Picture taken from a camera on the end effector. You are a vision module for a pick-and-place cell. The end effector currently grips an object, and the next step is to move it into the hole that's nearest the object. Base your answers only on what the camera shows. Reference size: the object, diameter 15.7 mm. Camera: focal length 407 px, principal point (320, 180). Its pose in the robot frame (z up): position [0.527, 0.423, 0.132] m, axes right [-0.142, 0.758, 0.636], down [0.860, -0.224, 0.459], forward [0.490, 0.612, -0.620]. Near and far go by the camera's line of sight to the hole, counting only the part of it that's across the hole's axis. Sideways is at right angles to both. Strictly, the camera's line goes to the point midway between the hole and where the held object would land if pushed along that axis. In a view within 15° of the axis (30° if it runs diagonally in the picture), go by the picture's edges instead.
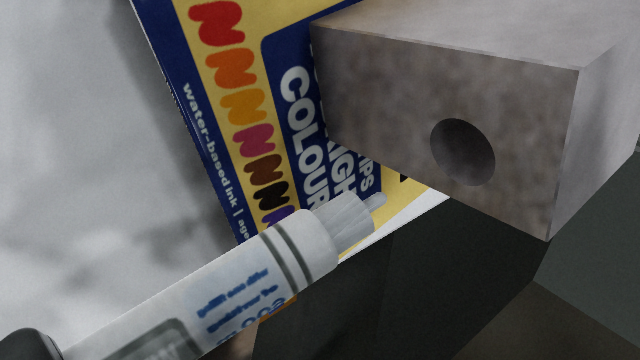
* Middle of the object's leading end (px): (385, 195)
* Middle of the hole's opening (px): (460, 153)
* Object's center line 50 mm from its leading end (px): (198, 313)
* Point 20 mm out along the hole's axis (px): (413, 187)
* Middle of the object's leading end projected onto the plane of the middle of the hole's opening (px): (461, 141)
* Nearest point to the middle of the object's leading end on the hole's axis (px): (386, 207)
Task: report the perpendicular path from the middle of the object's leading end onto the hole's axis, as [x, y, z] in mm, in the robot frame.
[3.8, 1.2, 0.3]
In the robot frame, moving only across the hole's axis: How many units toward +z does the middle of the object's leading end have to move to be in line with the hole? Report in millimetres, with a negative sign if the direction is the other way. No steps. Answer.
0
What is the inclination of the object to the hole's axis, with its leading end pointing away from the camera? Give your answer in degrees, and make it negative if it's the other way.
-9
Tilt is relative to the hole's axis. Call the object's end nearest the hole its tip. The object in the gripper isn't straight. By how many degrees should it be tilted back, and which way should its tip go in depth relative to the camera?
9°, tip away from the camera
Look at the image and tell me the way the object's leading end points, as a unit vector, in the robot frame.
[-0.40, 0.91, 0.13]
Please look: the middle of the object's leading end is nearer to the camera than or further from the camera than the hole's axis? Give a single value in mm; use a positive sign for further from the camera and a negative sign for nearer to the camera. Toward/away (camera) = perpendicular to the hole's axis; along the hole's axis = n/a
-3
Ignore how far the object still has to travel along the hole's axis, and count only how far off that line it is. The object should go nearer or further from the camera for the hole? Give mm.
Further, 3 mm.
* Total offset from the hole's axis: 4 mm
